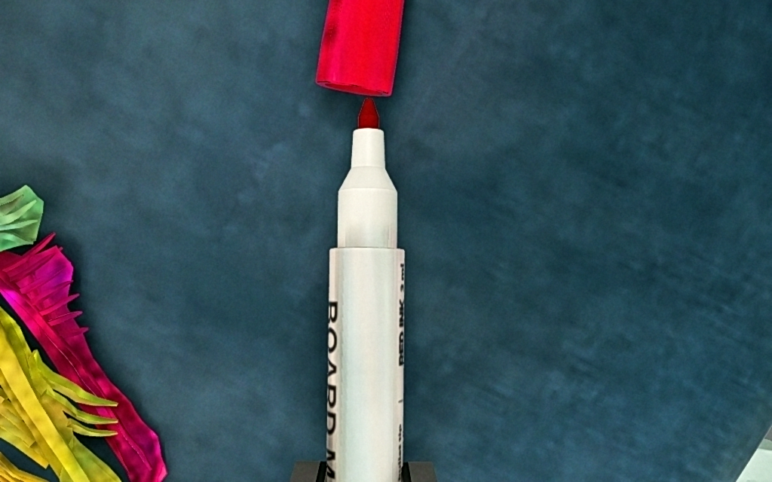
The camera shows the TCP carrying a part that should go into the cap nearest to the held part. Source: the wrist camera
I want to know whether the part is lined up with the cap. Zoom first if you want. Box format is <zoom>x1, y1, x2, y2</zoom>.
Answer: <zoom>260, 50, 480, 270</zoom>
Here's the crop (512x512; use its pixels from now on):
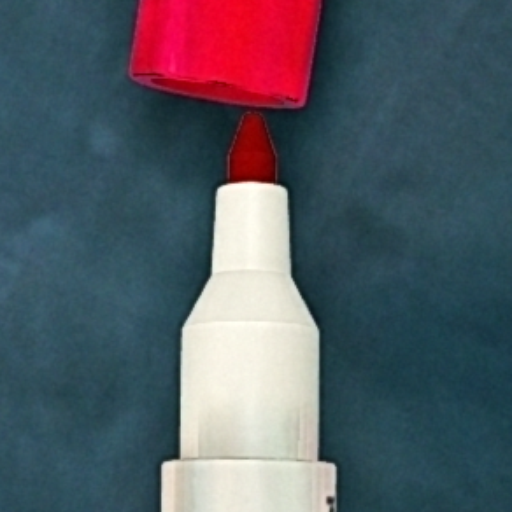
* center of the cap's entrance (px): (217, 92)
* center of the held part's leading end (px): (253, 114)
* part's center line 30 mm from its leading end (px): (249, 441)
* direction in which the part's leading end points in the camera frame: [0.01, -1.00, 0.07]
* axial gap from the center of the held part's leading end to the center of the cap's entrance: 2 mm
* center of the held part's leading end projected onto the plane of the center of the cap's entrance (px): (256, 90)
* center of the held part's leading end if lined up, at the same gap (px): (213, 114)
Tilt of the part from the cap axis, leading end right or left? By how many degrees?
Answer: left, 8.0°
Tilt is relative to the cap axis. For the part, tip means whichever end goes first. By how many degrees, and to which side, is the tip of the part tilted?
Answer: 8.0° to the left
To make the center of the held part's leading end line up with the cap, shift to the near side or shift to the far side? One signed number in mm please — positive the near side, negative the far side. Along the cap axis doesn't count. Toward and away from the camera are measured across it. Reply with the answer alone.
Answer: -7
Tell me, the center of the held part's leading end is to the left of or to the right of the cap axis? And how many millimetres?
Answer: right, 4 mm
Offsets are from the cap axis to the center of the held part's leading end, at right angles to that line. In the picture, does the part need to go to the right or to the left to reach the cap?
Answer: It needs to go to the left.
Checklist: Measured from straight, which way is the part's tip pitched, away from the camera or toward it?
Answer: The tip is pitched 10.4° away from the camera.
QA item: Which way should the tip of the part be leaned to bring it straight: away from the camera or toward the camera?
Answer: The tip should be leaned 10.4° toward the camera.
